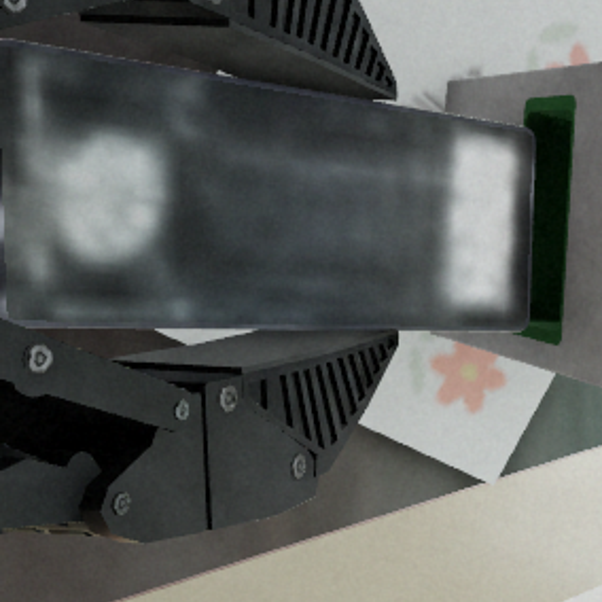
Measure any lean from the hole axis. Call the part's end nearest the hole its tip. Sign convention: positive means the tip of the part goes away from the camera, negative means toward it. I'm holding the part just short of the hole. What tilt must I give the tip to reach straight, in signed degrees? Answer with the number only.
8.1
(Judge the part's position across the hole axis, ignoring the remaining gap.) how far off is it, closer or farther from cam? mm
farther, 3 mm
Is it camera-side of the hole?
No.
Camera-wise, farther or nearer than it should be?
Farther
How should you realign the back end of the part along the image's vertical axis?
Tilt it up
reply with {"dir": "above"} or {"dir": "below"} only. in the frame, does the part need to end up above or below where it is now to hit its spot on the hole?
{"dir": "above"}
